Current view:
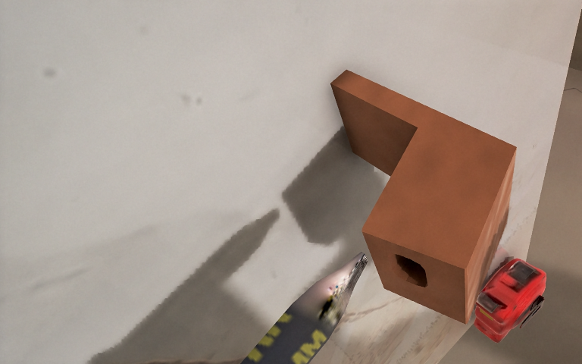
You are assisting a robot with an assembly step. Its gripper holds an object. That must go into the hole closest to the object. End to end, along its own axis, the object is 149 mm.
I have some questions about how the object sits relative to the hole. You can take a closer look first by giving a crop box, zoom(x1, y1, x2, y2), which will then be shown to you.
zoom(240, 74, 530, 364)
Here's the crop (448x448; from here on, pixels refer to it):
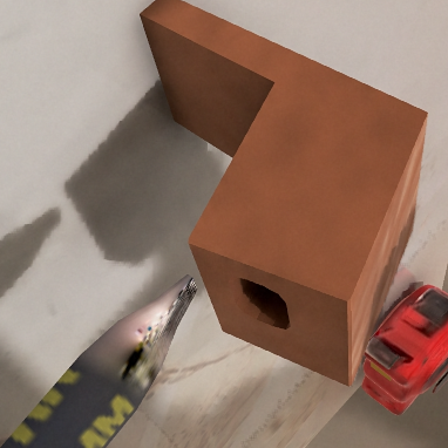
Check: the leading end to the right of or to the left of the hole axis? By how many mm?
left, 10.1 mm
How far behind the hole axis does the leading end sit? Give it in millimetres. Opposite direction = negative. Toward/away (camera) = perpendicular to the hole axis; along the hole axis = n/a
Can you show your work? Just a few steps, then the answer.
Leading end at [192, 282], hole at [259, 303]
Gap along the axis ≈ 4.1 mm
Pushed straight in, it lands at [204, 259]
Its miss has a component of 14.0 px toward the viewer
Scale that way ≈ 2.31 px/mm
Offset = 14.0 / 2.31 = 6.1 mm
=> -6.1
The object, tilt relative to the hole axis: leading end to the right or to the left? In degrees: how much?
right, 11°
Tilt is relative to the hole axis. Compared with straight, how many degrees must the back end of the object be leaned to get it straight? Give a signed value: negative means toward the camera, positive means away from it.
-4°
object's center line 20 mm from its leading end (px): [103, 388]
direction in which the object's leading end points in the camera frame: [0.67, -0.69, 0.26]
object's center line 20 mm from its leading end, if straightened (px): [126, 405]
